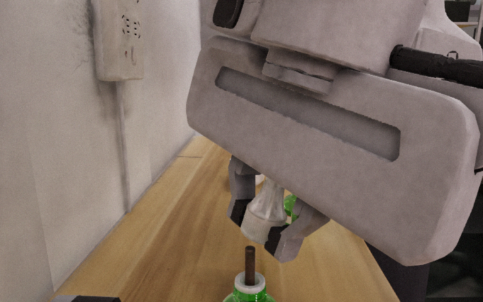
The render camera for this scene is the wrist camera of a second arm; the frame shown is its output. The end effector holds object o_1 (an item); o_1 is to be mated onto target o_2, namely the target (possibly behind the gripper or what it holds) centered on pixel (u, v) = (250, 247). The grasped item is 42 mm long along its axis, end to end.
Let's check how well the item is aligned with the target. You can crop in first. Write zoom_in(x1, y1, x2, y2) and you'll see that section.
zoom_in(190, 170, 290, 270)
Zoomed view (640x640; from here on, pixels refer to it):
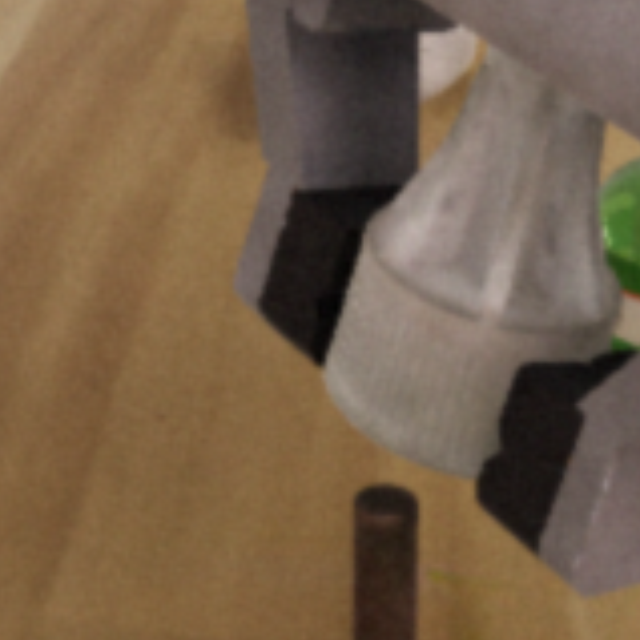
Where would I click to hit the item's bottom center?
(454, 403)
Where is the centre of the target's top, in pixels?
(386, 498)
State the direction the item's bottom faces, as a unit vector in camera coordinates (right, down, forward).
[-0.23, 0.93, 0.30]
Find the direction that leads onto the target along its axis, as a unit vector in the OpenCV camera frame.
[0.00, 0.97, 0.24]
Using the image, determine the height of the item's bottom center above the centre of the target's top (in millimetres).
8.8
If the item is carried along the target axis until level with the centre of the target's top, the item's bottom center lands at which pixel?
(453, 478)
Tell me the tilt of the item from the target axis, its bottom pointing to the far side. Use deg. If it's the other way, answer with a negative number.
3
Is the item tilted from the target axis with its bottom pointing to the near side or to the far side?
Far side
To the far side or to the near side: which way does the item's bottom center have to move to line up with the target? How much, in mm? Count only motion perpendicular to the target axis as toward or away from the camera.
4.6 mm to the near side
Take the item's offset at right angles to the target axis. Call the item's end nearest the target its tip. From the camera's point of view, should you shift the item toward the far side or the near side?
The near side
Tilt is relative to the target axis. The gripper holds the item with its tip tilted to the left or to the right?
The tip is tilted to the left.
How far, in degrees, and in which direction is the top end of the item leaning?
13° to the right
